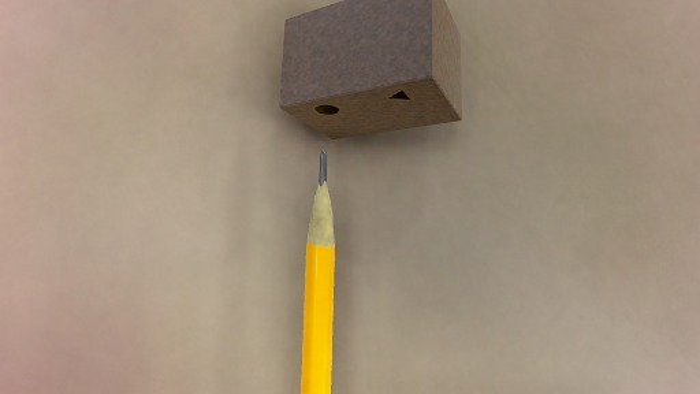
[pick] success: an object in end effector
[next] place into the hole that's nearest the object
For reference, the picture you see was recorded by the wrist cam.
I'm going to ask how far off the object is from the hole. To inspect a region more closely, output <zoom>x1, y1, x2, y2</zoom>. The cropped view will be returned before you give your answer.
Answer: <zoom>200, 20, 420, 240</zoom>
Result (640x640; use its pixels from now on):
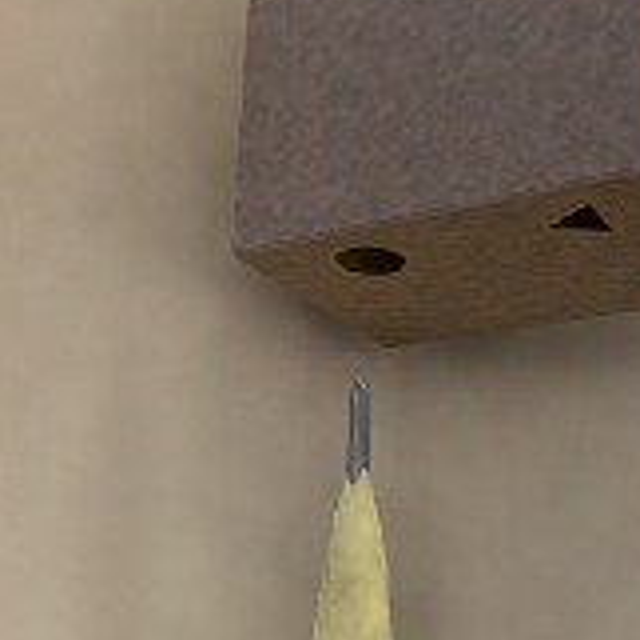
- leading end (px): (361, 379)
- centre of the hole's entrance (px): (370, 261)
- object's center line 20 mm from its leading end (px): (354, 591)
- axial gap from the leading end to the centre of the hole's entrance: 15.1 mm
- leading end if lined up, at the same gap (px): (364, 403)
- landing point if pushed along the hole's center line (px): (368, 229)

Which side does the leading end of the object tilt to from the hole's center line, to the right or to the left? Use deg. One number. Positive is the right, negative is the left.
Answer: -1

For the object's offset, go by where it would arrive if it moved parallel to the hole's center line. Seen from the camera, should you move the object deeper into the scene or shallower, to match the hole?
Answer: Deeper

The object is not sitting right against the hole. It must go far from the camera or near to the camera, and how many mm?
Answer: Far from the camera, by 7.7 mm.
